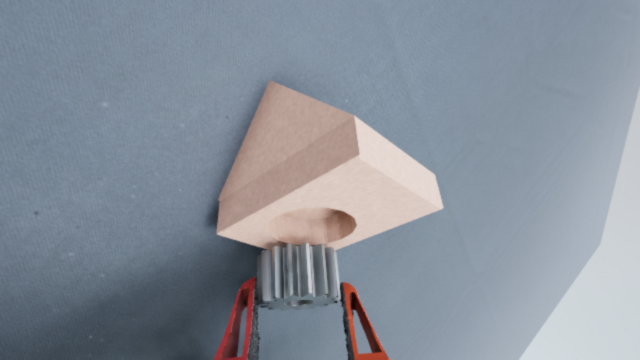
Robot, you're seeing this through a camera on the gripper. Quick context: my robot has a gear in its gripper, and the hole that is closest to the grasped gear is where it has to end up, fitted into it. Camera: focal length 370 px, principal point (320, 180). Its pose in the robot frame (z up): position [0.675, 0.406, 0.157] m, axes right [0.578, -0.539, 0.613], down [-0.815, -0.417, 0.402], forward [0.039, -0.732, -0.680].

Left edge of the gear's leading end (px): (257, 257)
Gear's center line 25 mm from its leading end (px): (299, 302)
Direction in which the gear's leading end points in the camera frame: [-0.08, -0.88, 0.47]
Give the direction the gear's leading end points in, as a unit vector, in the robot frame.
[0.69, 0.06, -0.72]
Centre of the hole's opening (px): (311, 228)
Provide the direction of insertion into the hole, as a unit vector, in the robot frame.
[0.68, 0.00, -0.73]
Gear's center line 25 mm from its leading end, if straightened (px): (298, 302)
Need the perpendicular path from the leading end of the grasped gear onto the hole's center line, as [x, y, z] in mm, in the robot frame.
[16.6, 19.4, 15.4]
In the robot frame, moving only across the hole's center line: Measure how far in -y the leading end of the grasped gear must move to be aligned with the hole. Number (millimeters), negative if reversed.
-19
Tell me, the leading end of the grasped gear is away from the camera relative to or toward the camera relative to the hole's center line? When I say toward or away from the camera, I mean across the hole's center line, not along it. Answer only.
Away
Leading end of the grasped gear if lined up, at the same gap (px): (312, 233)
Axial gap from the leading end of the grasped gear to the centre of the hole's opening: 3 mm
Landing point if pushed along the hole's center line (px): (297, 250)
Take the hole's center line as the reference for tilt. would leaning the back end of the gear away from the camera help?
no
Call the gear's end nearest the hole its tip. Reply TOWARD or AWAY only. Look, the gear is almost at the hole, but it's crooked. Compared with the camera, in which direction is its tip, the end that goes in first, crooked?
TOWARD
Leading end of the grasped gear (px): (297, 255)
